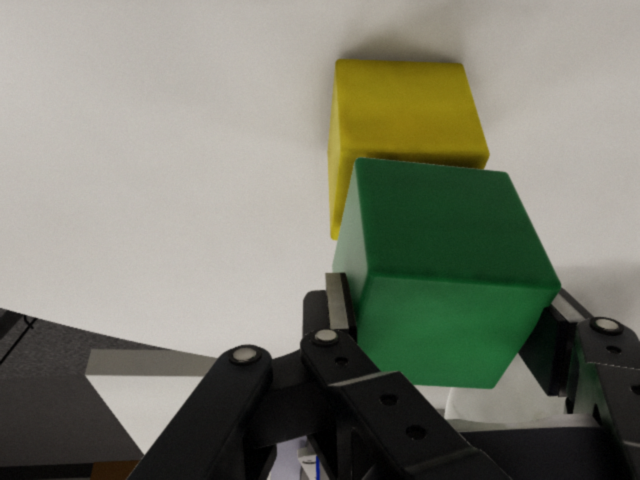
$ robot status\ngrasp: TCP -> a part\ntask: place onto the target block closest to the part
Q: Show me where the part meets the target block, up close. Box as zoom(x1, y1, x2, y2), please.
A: zoom(200, 70, 570, 440)
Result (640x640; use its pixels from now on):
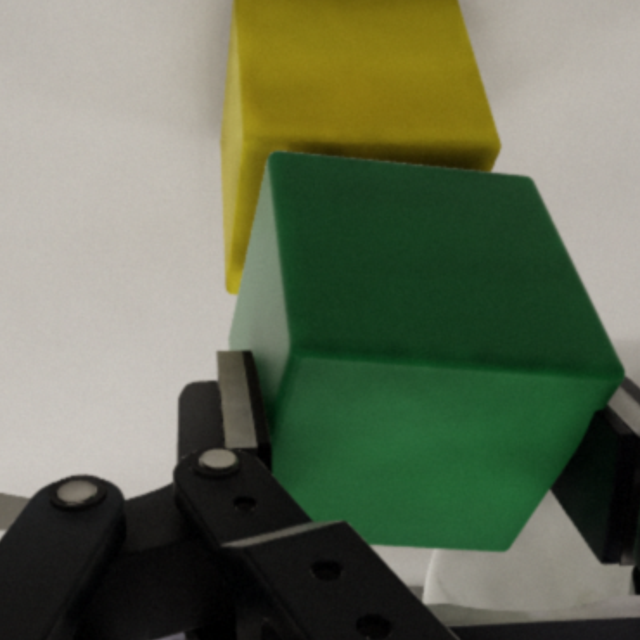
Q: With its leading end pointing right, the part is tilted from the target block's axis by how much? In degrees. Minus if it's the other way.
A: -3
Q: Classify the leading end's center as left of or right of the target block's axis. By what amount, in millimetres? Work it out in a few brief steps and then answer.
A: Leading end at (368, 261), target block at (351, 229)
Gap along the axis ≈ 9.4 mm
Pushed straight on, it lands at (363, 226)
Its miss has a component of 12.0 px right
Scale that way ≈ 4.92 px/mm
Offset = 12.0 / 4.92 = 2.4 mm
Answer: right, 2.4 mm
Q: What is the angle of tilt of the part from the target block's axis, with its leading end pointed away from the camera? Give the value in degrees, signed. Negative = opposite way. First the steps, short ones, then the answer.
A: If it were straight, the part would be seen about 52° from end-on
It's seen about 42° from end-on
Its rear end leans 52 - 42 = 10° towards the camera, so its leading end points away from the camera
Answer: 10
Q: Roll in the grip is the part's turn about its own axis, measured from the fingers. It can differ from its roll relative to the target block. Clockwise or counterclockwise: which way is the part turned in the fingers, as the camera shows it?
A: clockwise
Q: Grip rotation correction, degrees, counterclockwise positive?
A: +9°
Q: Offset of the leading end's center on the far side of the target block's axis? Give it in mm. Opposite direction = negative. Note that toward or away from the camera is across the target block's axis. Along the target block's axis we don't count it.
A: -0.6
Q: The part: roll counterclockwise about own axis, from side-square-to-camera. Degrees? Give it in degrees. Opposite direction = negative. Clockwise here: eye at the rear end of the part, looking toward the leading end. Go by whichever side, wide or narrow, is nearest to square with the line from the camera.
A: -24
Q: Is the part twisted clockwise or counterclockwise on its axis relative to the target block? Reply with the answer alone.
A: clockwise
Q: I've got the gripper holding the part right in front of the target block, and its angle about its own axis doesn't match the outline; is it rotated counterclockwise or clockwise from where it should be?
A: It's rotated 5° clockwise from where it should be.
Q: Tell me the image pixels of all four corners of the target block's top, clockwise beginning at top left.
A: (243, 139), (506, 146), (437, 301), (225, 298)
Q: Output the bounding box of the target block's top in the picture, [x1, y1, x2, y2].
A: [225, 139, 506, 301]
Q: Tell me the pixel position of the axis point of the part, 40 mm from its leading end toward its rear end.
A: (405, 419)
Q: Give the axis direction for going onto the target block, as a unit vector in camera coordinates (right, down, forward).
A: [-0.02, -0.80, 0.59]
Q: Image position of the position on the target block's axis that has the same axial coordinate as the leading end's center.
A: (356, 265)
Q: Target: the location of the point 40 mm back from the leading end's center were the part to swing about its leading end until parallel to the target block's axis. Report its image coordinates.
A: (397, 442)
